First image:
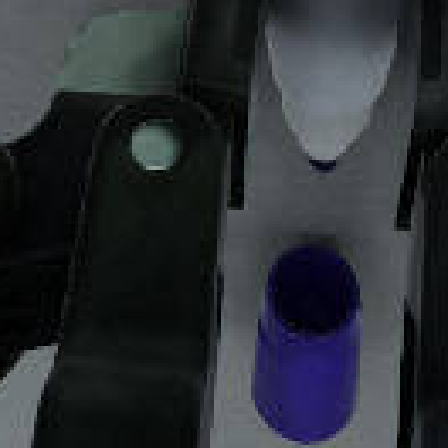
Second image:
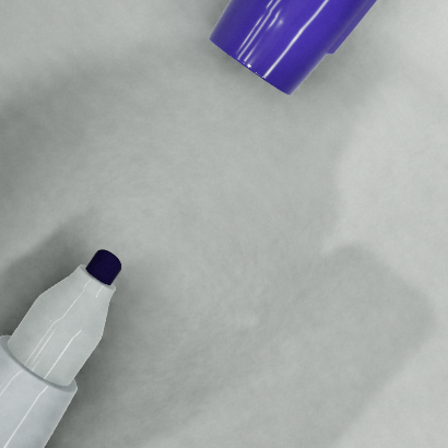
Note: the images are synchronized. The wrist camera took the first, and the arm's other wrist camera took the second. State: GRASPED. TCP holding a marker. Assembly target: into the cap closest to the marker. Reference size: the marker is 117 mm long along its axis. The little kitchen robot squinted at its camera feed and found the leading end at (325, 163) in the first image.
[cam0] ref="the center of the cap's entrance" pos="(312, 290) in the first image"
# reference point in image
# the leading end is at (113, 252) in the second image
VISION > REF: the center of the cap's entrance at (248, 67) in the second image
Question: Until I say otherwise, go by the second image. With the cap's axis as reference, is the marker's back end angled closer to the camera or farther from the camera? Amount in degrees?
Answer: 2° closer
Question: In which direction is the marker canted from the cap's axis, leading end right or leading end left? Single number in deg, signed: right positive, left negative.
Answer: -1
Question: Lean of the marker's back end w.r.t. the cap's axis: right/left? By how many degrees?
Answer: 1° right
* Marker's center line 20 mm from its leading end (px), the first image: (331, 78)
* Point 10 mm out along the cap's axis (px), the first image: (315, 254)
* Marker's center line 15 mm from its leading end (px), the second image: (60, 330)
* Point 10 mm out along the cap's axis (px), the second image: (206, 125)
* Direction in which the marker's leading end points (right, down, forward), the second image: [0.53, -0.79, -0.32]
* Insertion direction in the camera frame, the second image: [0.54, -0.77, -0.35]
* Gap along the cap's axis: 33 mm
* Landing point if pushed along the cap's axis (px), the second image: (247, 66)
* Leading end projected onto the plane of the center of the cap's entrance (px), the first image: (313, 290)
